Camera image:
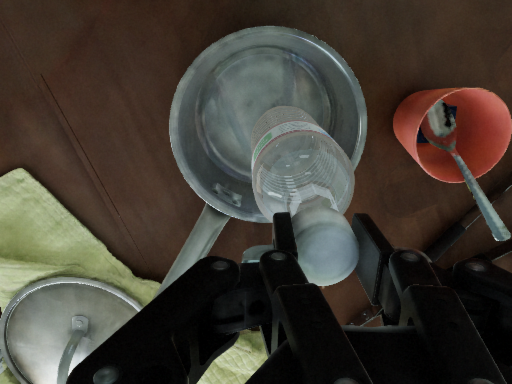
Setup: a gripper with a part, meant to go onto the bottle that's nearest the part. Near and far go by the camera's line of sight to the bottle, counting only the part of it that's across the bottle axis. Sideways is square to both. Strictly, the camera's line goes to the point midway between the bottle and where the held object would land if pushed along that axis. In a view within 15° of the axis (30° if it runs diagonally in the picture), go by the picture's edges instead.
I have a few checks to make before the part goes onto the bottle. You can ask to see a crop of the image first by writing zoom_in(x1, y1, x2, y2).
zoom_in(260, 170, 390, 300)
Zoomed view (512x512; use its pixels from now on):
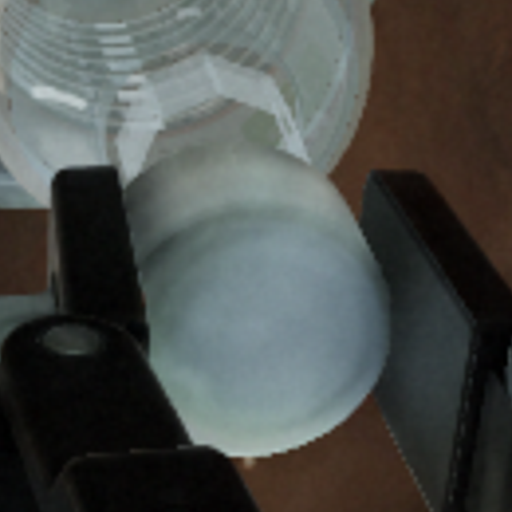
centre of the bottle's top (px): [219, 173]
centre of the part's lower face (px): [224, 264]
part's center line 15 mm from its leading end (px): [248, 330]
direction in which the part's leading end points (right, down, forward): [-0.02, -0.34, 0.94]
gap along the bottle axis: 33 mm
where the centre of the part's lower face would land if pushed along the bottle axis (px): [182, 151]
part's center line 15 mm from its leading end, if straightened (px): [248, 329]

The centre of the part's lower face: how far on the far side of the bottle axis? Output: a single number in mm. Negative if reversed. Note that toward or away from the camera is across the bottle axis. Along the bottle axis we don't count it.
-5

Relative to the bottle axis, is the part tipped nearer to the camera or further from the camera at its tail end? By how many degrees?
0 degrees

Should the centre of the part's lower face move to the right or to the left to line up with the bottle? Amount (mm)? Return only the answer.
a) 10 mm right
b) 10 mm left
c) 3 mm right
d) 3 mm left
c

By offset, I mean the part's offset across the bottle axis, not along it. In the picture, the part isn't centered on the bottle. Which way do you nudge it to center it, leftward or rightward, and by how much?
Rightward, 3 mm
